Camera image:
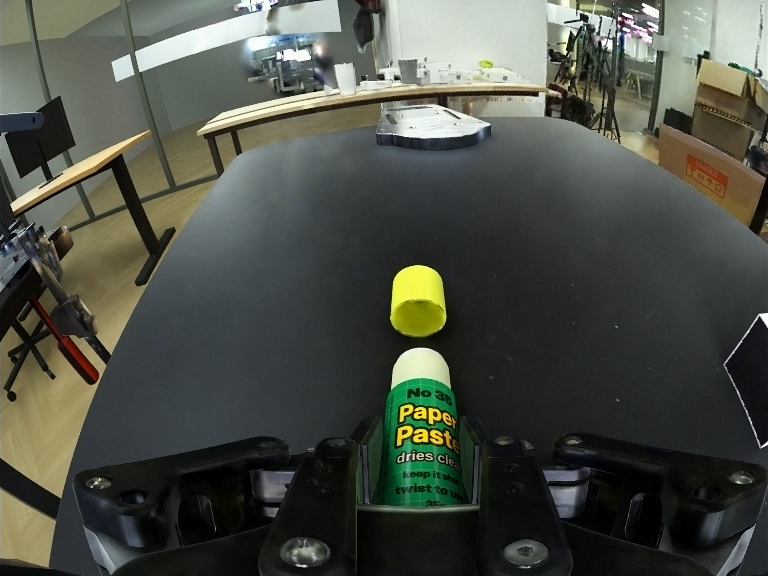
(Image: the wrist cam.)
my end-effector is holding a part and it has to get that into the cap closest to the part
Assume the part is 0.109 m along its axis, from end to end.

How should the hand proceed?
Swing the part's rear end 13° away from the camera, pivoting on its leading end. Move the part 0.9 mm left and 3.6 mm towards the camera. Then slide it straight in.
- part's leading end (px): [420, 366]
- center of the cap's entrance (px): [418, 319]
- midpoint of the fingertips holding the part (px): [420, 440]
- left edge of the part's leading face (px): [395, 367]
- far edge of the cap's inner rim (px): [418, 336]
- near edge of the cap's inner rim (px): [418, 300]
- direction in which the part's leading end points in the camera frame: [0.08, -0.46, 0.89]
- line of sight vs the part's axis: 40°
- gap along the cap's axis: 29.4 mm
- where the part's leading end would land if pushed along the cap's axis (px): [420, 323]
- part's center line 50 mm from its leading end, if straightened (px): [420, 463]
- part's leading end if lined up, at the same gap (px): [418, 362]
